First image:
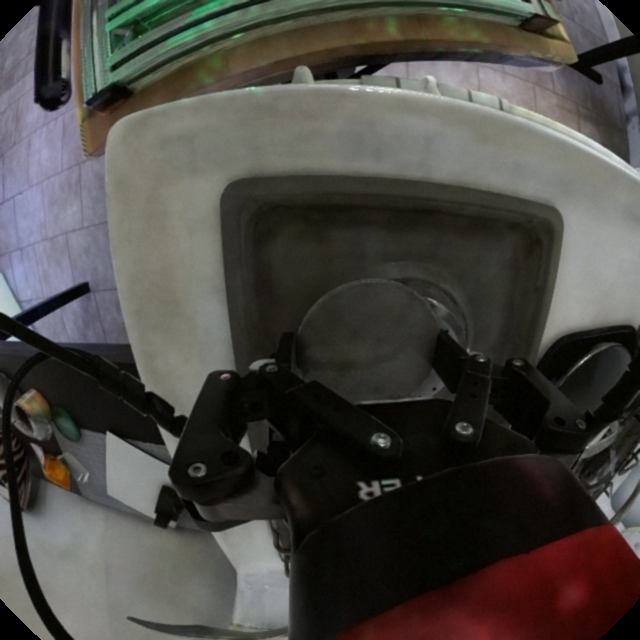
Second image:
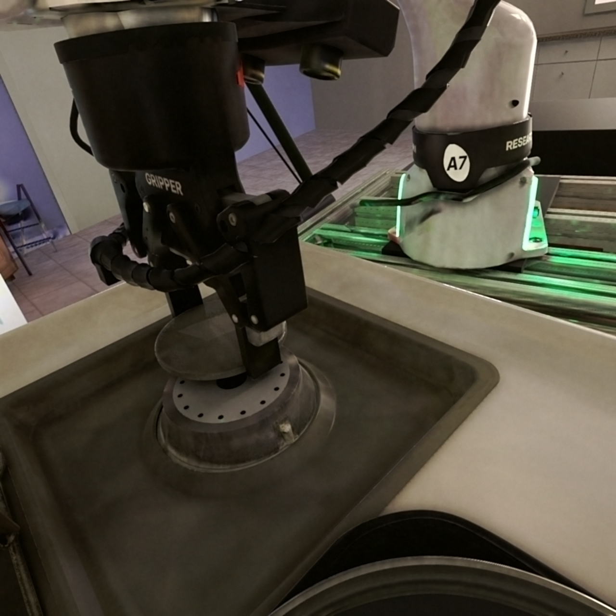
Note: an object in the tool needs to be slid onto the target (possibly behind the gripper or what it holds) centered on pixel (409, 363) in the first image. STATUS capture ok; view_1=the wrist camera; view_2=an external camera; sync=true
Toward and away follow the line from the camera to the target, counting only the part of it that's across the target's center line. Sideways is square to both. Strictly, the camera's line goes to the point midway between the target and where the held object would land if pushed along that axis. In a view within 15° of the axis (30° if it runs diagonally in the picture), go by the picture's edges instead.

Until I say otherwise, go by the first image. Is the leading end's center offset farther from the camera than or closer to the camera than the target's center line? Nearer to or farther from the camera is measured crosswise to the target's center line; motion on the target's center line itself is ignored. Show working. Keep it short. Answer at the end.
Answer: The first image: leading end at (369, 350), target at (409, 363)
The second image: leading end at (222, 336), target at (231, 378)
Let g be the gap along the axis, d the offset away from the first image's camera, and s the offset to the right in the first image
s ≈ -18.7 mm
In the first image it looks -17.1 mm out along the axis: 0.58 g + 0.81 d + 0.07 s = -17.1
In the second image it looks 26.7 mm out along the axis: 0.78 g - 0.48 d - 0.39 s = 26.7
Solving: g = 8.9 mm, d = -25.9 mm
Answer: Closer

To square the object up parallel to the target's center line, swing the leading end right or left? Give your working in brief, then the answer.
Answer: Leading end at (369, 350)
10 mm back along its center line: (373, 358)
If it were straight, that would be at (372, 359)
The difference has a component of 0.7 px right
At about 1.9 px/mm, that's 0.7 / 1.9 = 0.4 mm
Its tail end leans asin(0.4 / 10) = 2° that way, so its leading end points left
Answer: Right

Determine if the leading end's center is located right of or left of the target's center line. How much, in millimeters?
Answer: Left, 18.7 mm
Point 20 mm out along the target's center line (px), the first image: (419, 381)
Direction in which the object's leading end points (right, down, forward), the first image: [-0.04, -0.36, 0.93]
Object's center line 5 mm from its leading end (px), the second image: (221, 330)
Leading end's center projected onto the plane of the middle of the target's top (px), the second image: (225, 348)
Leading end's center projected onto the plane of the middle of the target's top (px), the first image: (367, 343)
